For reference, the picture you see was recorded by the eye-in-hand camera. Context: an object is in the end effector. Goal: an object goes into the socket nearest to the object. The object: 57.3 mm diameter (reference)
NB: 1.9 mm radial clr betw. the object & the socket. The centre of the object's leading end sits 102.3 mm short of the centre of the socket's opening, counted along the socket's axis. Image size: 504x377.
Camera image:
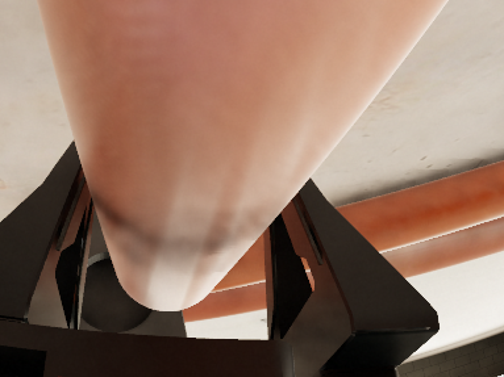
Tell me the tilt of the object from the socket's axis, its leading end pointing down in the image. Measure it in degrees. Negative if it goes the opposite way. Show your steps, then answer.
Leading end at [167, 258]
50 mm back along its center line: [172, 237]
If it were straight, that would be at [175, 224]
The difference has a component of 12.6 px down in the image
At about 2.07 px/mm, that's 12.6 / 2.07 = 6.1 mm
Its rear end leans asin(6.1 / 50) = 7° that way, so its leading end points up in the image
Answer: -7
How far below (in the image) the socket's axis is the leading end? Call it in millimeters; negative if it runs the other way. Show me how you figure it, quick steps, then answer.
Leading end at [167, 258], socket at [114, 291]
Gap along the axis ≈ 102.3 mm
Pushed straight in, it lands at [157, 301]
Its miss has a component of 8.4 px down in the image
Scale that way ≈ 1.34 px/mm
Offset = 8.4 / 1.34 = 6.3 mm
Answer: 6.3
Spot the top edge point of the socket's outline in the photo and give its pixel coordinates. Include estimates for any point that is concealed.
[116, 251]
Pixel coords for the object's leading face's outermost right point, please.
[221, 260]
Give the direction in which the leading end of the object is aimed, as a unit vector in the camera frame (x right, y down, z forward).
[-0.09, 0.43, 0.90]
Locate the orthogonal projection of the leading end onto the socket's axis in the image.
[109, 244]
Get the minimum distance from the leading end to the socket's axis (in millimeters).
32.1 mm
